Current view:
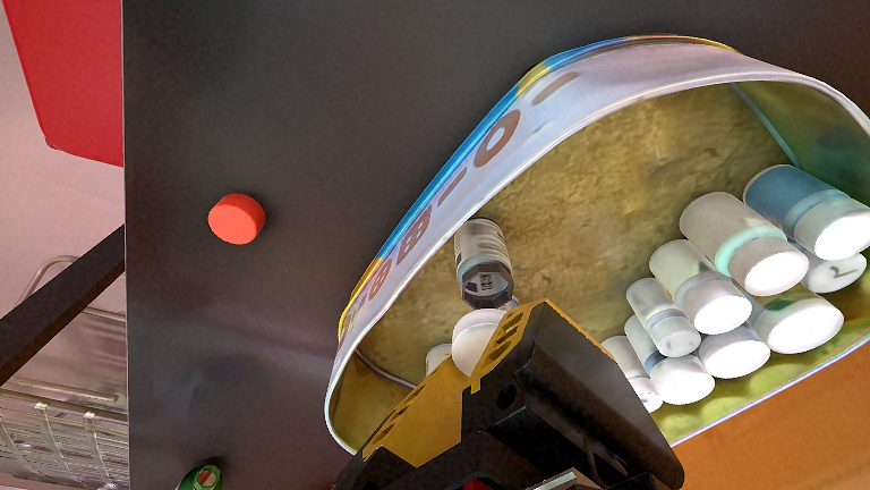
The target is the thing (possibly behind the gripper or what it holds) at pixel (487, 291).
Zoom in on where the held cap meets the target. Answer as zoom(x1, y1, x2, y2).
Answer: zoom(420, 220, 590, 390)
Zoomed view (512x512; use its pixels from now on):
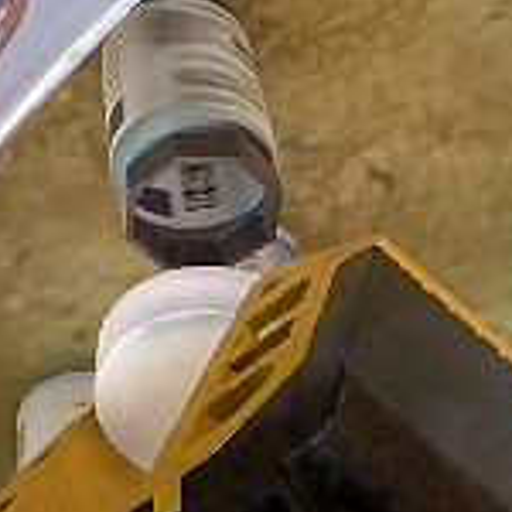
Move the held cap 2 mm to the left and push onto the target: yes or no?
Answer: No. That move goes the wrong way. Tilt the held cap's tail end 5° to the right and 8° away from the viewer, pivoting on its leading end. Shift the held cap 2 mm to the right. Then slide it straight on.
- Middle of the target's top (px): (202, 216)
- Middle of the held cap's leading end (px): (210, 353)
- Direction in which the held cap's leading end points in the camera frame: [0.11, -0.47, 0.87]
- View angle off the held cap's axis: 42°
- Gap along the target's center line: 30 mm
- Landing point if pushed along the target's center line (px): (189, 217)
